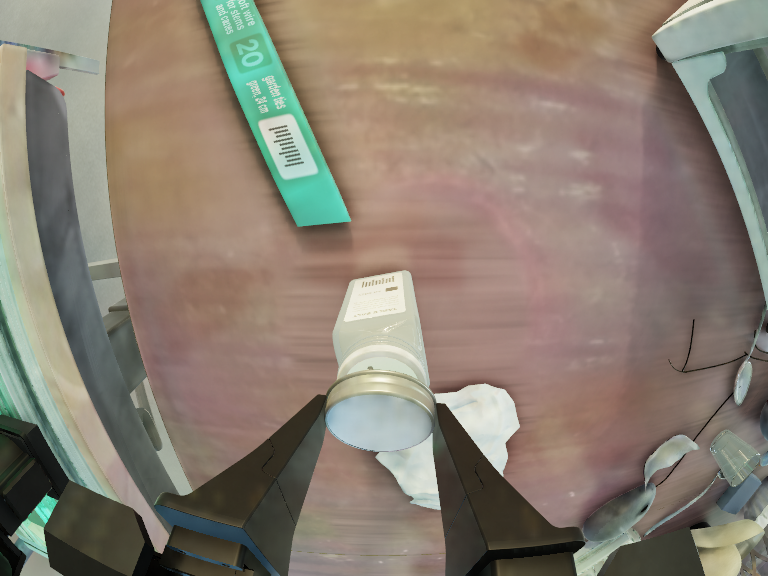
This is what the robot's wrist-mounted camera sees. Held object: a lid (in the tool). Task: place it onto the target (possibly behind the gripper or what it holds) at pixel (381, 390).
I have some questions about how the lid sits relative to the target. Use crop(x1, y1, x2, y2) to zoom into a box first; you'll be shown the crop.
crop(290, 290, 460, 460)
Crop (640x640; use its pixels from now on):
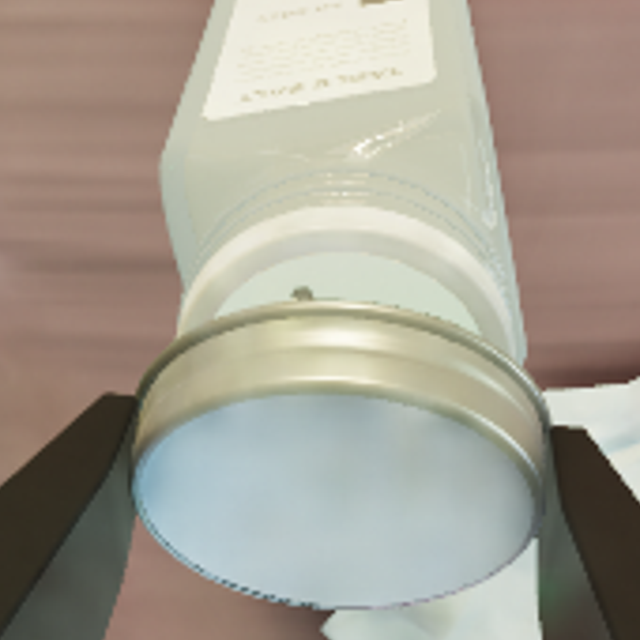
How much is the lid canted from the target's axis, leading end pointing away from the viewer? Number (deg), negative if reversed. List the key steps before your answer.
If it were straight, the lid would be seen about 36° from end-on
It's seen about 53° from end-on
Its tail end leans 53 - 36 = 17° away from the viewer, so its leading end points toward the viewer
So: -17
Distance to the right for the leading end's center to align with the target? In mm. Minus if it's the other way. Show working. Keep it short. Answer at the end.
Leading end at [342, 431], target at [342, 379]
Gap along the axis ≈ 10.0 mm
Pushed straight on, it lands at [343, 380]
Its miss has a component of 1.2 px to the right
Scale that way ≈ 8.85 px/mm
Offset = 1.2 / 8.85 = 0.1 mm
So: -0.1
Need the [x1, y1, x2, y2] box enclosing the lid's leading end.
[135, 293, 551, 541]
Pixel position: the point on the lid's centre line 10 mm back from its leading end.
[336, 508]
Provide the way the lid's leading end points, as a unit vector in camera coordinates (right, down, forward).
[0.05, -0.58, 0.81]
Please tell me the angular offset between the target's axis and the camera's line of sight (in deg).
34 degrees
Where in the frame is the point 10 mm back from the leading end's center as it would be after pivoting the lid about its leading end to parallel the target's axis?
[340, 489]
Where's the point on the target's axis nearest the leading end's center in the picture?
[340, 431]
